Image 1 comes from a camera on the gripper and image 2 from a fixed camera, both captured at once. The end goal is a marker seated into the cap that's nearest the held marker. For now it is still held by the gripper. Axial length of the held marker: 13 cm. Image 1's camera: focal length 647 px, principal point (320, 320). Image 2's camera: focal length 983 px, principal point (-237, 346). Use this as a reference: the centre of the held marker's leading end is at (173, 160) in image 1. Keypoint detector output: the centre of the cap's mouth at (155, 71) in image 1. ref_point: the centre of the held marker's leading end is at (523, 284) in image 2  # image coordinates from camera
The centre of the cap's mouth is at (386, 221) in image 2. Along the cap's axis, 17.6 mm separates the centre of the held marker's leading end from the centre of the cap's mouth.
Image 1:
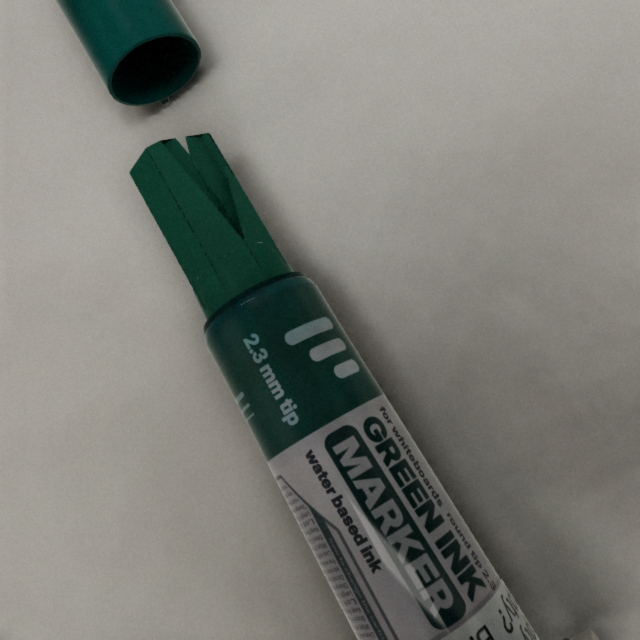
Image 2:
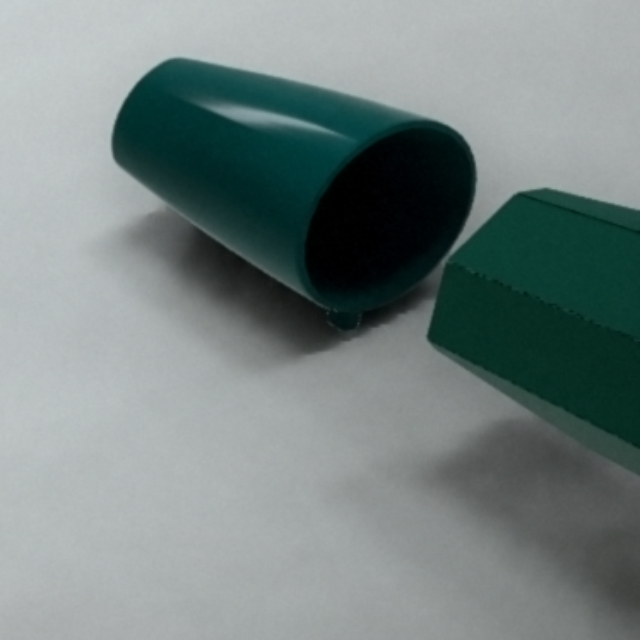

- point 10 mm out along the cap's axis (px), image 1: (182, 117)
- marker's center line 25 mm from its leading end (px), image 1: (244, 285)
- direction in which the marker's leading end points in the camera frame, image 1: [-0.50, -0.84, 0.19]
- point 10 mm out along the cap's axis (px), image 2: (483, 265)
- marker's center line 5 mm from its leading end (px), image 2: (591, 312)
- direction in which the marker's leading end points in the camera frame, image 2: [-0.22, -0.42, 0.88]
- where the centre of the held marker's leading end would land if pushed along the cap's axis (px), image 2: (341, 201)
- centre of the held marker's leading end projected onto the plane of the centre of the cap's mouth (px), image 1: (124, 77)
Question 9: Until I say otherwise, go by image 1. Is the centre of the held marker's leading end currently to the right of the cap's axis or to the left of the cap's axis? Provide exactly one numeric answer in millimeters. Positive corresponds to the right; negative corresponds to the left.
-5.1
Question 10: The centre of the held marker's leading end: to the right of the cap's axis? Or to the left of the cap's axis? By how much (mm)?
left, 5.1 mm
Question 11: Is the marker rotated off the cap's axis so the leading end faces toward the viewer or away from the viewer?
away
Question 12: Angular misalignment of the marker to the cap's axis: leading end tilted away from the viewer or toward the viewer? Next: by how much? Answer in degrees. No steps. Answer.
away, 3°
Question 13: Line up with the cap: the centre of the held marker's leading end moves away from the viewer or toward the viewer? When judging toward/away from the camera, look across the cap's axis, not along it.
away
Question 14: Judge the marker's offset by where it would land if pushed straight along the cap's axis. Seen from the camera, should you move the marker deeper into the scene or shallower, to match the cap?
Deeper
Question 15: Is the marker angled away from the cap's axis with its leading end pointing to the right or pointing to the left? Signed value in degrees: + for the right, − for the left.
1
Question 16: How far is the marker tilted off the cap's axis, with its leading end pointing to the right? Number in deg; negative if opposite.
1
